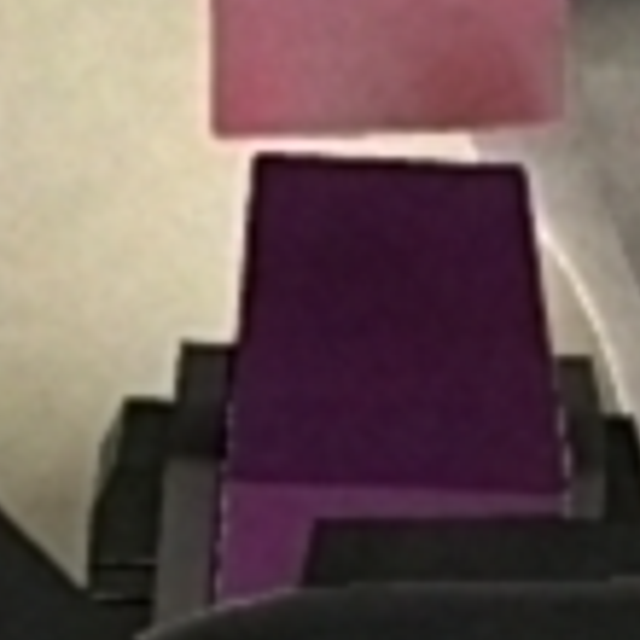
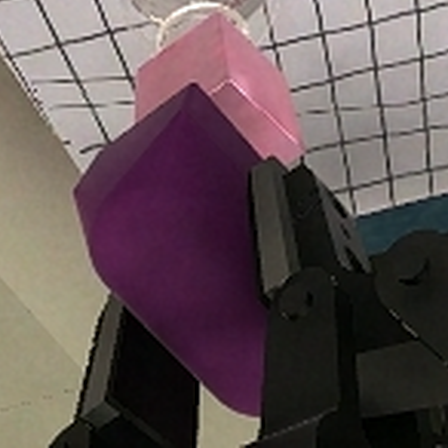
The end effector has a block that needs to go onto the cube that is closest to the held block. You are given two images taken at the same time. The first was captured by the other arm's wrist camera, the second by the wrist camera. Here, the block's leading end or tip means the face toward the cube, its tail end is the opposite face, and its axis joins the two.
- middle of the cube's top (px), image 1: (387, 110)
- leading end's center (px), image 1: (394, 302)
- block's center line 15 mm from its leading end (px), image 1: (382, 432)
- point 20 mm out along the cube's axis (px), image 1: (391, 310)
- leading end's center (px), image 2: (227, 210)
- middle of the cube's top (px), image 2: (222, 151)
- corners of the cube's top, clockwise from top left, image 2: (128, 149), (229, 79), (310, 153), (215, 212)
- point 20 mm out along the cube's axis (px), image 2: (228, 212)
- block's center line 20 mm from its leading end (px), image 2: (222, 265)
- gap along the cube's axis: 19.1 mm
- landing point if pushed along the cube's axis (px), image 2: (221, 152)
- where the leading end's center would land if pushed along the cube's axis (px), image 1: (389, 110)
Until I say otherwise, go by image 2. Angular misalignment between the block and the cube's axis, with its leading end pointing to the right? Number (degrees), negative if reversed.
6
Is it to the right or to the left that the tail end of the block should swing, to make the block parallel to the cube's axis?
right
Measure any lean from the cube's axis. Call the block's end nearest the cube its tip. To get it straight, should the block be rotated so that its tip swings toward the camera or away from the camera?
Toward the camera
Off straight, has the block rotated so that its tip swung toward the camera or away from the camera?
Away from the camera
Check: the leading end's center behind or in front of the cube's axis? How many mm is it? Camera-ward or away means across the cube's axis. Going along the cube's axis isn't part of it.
0.3 mm behind
